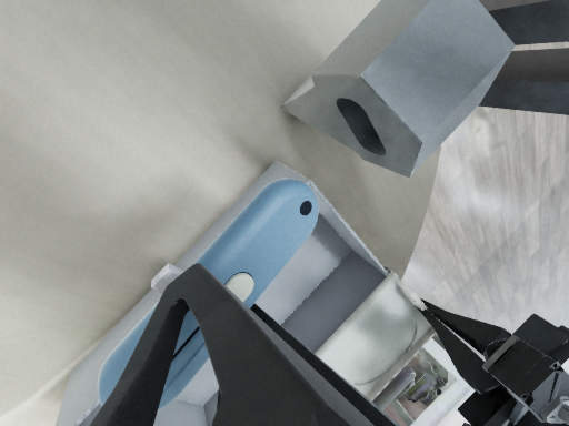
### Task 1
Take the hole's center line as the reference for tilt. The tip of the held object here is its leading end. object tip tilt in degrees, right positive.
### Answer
-2
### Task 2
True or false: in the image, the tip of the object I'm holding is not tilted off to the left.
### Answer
False
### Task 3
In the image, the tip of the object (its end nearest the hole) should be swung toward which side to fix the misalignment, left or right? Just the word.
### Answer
right
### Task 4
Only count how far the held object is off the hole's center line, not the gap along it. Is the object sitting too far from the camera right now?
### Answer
No
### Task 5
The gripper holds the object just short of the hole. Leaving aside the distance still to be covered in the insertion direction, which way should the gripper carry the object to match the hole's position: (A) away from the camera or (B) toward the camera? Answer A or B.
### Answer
A
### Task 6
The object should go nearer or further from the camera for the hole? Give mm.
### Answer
Further, 12 mm.
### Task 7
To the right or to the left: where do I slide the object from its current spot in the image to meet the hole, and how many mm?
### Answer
To the left, 1 mm
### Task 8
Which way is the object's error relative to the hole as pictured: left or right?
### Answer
Right
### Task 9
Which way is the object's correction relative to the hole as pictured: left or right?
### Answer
Left
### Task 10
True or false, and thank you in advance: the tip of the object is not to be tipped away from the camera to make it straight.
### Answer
True
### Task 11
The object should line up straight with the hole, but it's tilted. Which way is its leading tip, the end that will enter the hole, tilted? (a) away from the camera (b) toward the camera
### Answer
a
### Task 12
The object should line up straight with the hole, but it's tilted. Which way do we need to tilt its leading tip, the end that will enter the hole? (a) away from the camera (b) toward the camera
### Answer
b
